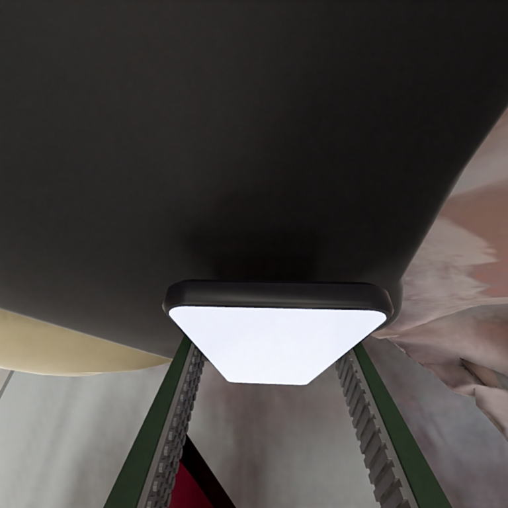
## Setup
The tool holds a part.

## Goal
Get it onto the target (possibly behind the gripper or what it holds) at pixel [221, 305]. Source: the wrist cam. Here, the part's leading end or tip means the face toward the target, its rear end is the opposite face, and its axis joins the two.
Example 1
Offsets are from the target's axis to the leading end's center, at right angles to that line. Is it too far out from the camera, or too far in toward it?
Too far in toward the camera, 18.9 mm.
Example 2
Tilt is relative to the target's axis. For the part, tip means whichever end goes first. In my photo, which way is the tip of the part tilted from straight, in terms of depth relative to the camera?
Toward the camera
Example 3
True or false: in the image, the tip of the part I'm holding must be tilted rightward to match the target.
False
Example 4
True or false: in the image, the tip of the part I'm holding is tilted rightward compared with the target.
True
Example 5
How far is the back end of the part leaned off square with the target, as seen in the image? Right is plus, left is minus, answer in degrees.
-3°
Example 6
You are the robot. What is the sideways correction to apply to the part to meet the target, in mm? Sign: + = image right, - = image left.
-31.5 mm
